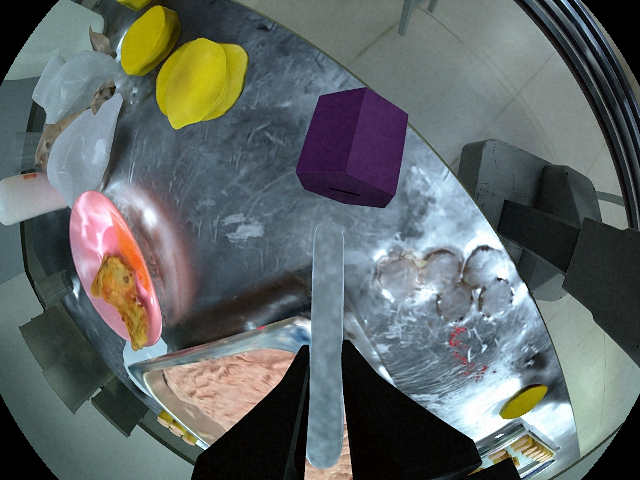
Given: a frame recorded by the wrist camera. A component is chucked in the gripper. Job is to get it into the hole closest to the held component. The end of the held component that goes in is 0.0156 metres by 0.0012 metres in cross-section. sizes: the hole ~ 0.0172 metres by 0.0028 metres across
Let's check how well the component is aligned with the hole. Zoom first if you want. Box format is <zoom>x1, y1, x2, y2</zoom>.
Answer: <zoom>240, 150, 420, 330</zoom>
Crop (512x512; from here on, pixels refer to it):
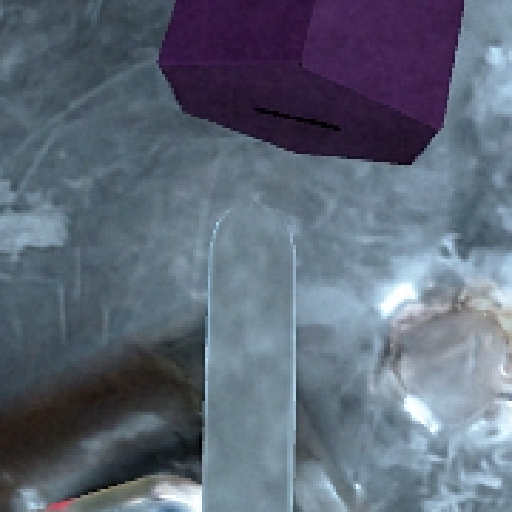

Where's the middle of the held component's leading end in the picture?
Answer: (253, 202)

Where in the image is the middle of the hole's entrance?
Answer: (296, 118)

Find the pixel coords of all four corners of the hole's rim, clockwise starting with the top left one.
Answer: (252, 106), (341, 127), (340, 131), (252, 110)

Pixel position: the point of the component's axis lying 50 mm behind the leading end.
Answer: (247, 476)

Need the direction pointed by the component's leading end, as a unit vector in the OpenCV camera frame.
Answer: [0.03, -0.95, 0.31]

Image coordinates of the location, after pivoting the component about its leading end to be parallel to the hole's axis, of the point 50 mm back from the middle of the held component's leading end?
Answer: (186, 460)

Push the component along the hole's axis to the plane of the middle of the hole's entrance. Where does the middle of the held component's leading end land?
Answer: (274, 117)

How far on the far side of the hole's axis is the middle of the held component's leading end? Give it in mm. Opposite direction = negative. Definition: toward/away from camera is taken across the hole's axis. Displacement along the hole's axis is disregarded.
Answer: 2.6

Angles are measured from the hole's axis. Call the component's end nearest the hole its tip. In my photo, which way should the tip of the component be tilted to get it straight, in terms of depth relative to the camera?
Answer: Toward the camera

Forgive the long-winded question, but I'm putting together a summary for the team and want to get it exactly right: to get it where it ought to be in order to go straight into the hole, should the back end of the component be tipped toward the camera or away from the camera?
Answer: Away
